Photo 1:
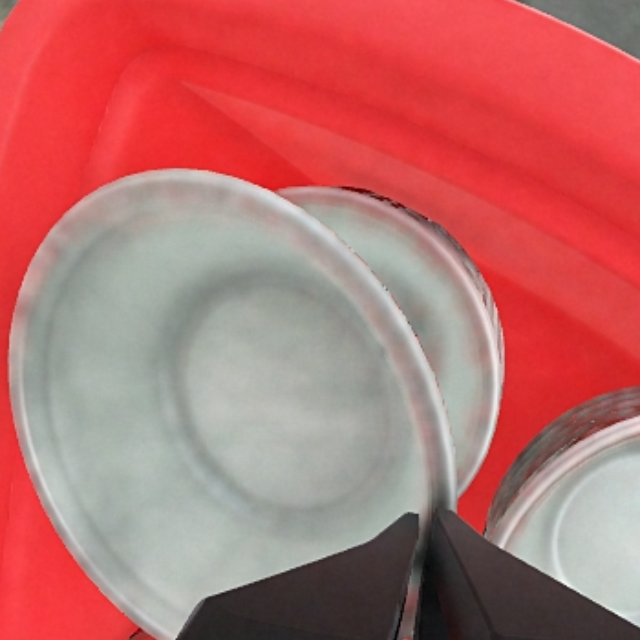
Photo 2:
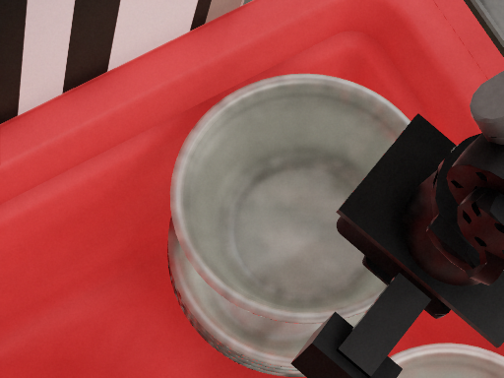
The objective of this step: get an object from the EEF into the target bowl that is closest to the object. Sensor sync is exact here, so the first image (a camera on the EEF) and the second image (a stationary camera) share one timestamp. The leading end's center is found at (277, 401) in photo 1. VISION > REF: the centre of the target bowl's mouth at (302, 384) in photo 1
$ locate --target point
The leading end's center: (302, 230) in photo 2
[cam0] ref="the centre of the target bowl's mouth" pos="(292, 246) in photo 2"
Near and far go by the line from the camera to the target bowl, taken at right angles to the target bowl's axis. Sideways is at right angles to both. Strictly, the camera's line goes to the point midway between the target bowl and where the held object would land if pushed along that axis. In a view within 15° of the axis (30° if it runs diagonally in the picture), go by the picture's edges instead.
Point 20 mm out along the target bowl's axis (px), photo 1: (282, 396)
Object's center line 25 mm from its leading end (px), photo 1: (235, 426)
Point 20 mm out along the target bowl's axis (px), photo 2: (298, 234)
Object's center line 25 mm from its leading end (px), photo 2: (303, 214)
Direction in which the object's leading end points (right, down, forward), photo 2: [0.00, 0.39, 0.92]
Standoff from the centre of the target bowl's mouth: 27.6 mm
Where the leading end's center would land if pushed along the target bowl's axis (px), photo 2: (294, 247)
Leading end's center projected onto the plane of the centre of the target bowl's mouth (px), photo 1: (305, 383)
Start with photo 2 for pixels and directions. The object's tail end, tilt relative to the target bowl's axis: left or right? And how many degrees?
8 degrees left
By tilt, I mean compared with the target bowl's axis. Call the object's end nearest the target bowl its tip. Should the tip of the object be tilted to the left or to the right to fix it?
The tip should be tilted to the left.
